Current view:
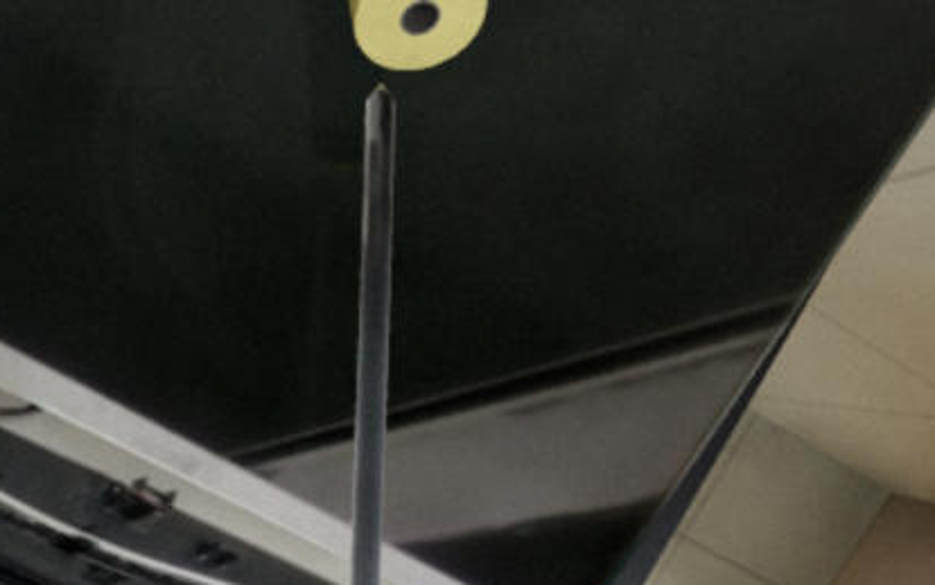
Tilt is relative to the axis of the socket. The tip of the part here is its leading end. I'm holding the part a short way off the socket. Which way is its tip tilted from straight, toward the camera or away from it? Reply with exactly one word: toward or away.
away

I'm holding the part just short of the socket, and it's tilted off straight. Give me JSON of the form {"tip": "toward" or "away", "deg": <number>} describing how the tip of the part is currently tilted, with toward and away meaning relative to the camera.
{"tip": "away", "deg": 3}

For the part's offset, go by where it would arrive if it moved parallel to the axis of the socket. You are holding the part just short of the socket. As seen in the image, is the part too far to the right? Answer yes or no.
No

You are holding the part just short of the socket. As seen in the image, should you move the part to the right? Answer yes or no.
Yes

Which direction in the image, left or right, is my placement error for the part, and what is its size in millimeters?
Left, 6.2 mm

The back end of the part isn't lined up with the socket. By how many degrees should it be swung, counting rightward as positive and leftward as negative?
+9°

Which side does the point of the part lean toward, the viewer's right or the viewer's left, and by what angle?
The viewer's right, 9°

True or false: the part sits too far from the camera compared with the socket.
False

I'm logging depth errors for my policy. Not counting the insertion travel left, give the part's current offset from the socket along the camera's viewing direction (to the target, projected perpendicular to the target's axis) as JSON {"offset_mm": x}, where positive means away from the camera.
{"offset_mm": -4.2}
